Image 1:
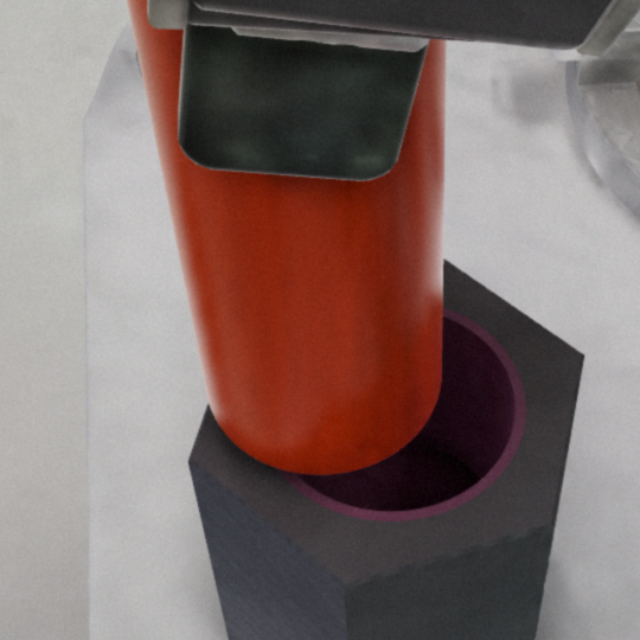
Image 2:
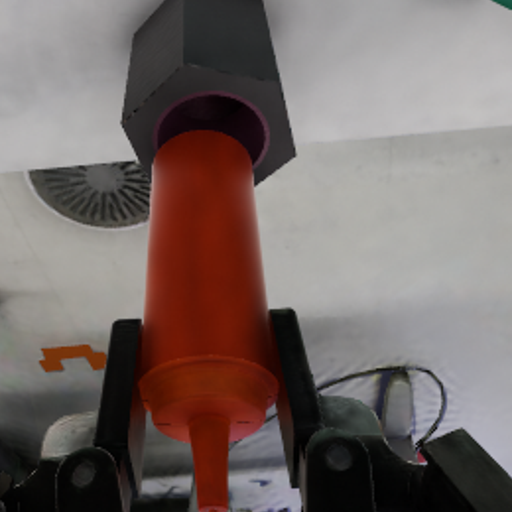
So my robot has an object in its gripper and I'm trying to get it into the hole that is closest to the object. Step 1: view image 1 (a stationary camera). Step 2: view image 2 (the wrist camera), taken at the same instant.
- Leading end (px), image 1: [324, 377]
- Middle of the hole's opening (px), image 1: [391, 404]
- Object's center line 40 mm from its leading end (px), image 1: [307, 193]
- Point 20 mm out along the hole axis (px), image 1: [390, 322]
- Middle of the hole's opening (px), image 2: [211, 141]
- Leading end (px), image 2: [202, 168]
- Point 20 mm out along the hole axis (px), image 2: [213, 180]
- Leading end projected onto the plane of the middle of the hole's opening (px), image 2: [202, 163]
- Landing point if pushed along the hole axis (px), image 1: [325, 388]

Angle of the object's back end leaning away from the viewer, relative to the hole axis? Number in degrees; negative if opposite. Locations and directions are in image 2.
1

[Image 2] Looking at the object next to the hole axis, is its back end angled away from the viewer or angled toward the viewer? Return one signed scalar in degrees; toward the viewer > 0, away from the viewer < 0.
-1

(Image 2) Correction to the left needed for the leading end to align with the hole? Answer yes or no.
No

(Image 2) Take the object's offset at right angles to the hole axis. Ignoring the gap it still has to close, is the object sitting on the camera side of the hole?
No
